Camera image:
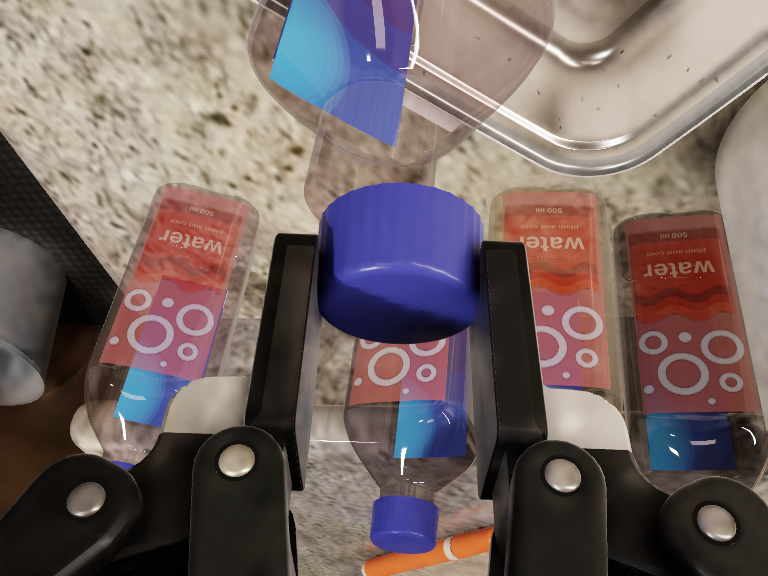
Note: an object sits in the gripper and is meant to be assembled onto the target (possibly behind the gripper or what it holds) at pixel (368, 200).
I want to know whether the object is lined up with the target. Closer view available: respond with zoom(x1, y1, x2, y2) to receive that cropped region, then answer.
zoom(240, 70, 630, 460)
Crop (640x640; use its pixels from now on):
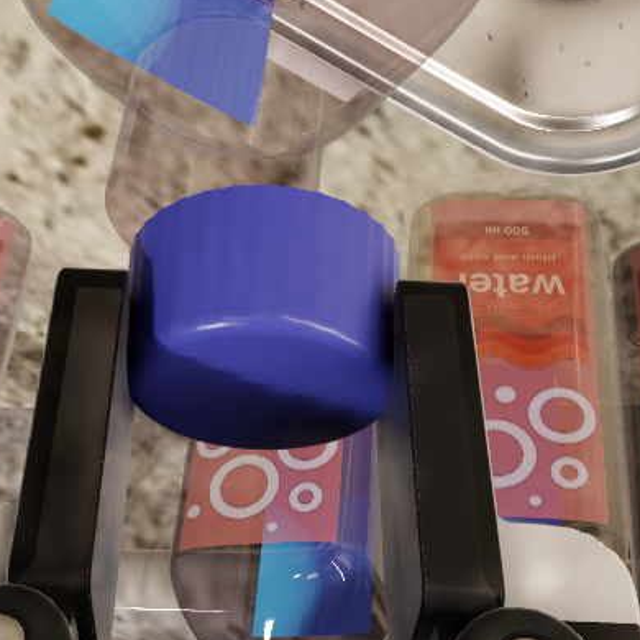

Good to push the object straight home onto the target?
Not yet. Tilt the object's rear end 4° to the left and 6° nearer to the camera, pivoting on its leading end. Move the object 7.1 mm to the left and 2.4 mm further from the camera. Then guide it straight on.
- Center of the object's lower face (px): x=264, y=267
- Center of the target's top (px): x=210, y=214
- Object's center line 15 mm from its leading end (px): x=260, y=382
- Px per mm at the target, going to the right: 8.3
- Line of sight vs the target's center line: 48°
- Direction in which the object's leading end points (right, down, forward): [0.04, -0.87, 0.49]
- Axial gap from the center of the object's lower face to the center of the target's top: 8.9 mm
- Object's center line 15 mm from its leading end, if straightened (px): x=251, y=373
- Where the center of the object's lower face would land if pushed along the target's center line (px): x=271, y=209
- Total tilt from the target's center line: 7°
